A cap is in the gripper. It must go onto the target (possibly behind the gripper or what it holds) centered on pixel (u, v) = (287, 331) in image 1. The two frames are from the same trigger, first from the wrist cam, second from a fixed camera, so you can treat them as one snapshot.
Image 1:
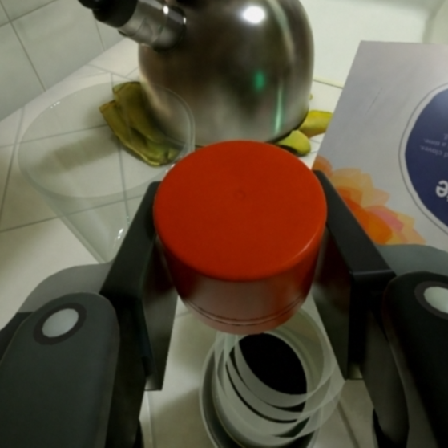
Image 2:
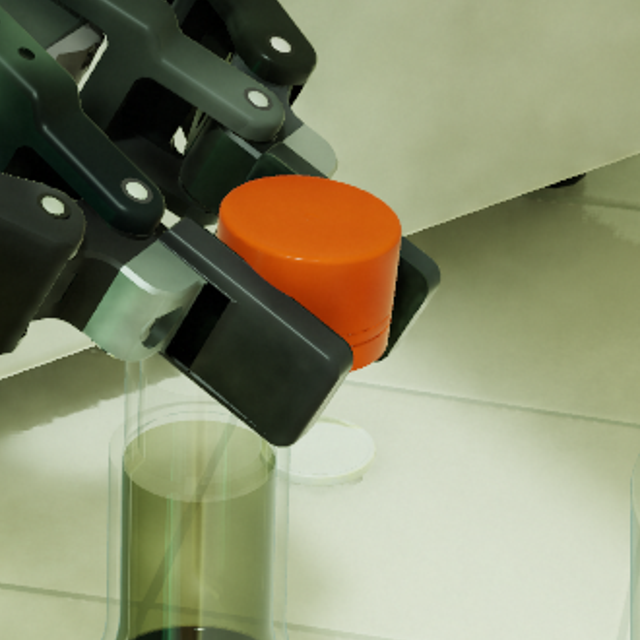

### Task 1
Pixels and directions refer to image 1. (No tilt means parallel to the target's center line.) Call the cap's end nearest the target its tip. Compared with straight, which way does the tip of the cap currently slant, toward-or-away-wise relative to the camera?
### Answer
Toward the camera
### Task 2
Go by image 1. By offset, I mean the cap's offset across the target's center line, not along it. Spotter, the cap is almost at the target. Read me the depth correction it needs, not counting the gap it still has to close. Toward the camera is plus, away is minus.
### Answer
+9.9 mm
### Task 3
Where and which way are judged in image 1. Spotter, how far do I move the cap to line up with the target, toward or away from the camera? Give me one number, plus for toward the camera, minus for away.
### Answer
+9.9 mm
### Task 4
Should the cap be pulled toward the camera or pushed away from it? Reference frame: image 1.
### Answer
pulled
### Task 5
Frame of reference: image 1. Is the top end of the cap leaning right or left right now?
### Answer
Left
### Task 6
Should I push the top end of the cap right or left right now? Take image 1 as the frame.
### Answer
Right
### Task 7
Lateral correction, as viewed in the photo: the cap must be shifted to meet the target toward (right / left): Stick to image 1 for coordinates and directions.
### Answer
Right
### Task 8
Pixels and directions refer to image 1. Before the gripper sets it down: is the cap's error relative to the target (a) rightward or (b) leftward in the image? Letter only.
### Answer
b
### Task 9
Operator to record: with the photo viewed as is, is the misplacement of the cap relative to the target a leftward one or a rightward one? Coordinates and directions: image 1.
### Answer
Leftward
